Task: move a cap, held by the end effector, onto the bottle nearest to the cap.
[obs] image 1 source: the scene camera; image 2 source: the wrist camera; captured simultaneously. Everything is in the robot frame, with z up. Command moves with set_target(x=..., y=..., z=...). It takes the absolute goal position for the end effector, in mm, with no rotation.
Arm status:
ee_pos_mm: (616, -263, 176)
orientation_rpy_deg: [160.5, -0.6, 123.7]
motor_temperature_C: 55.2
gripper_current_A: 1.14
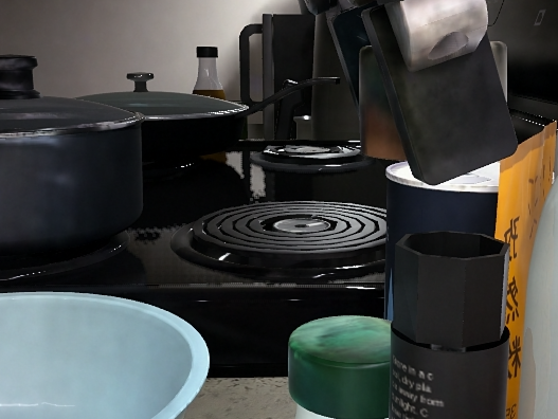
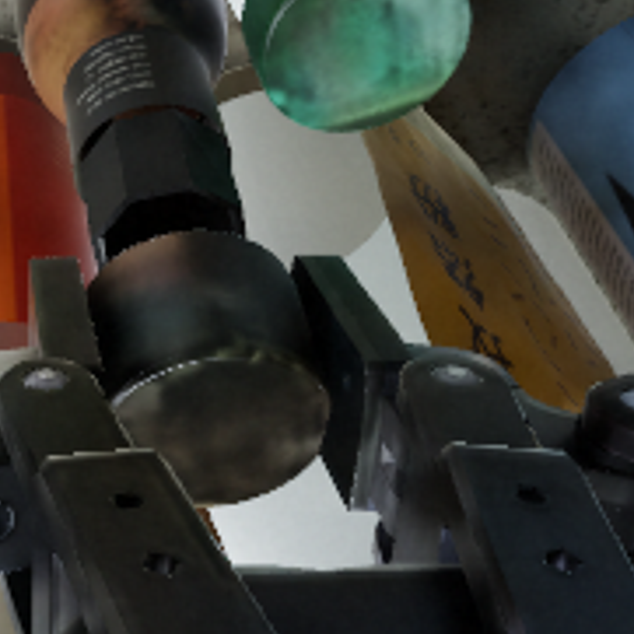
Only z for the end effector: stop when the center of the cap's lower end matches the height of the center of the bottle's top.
set_target(x=616, y=-263, z=153)
